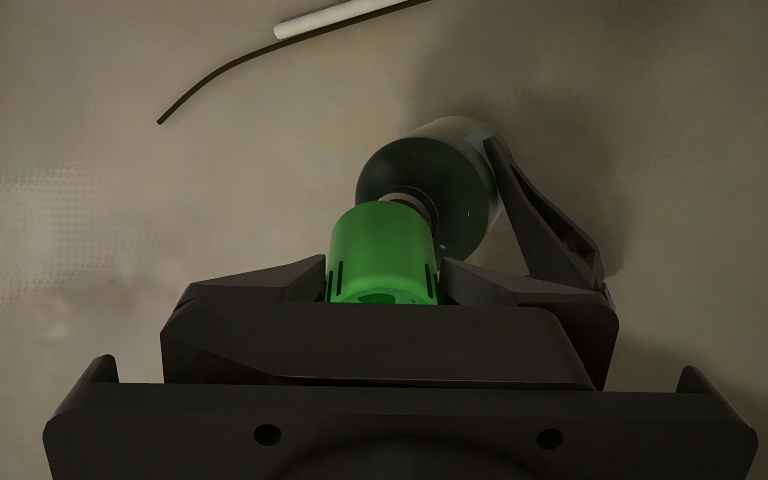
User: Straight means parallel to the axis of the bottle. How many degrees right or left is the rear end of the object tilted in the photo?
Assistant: 20.1° right.
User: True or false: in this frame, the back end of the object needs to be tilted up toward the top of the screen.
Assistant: True
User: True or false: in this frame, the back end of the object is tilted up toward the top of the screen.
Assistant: False
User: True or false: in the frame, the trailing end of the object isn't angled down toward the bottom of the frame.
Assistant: False
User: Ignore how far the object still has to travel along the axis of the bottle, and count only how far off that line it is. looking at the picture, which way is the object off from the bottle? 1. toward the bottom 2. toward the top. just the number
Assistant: 1
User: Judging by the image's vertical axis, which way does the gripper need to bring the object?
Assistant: Up
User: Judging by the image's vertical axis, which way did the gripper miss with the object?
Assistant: Down
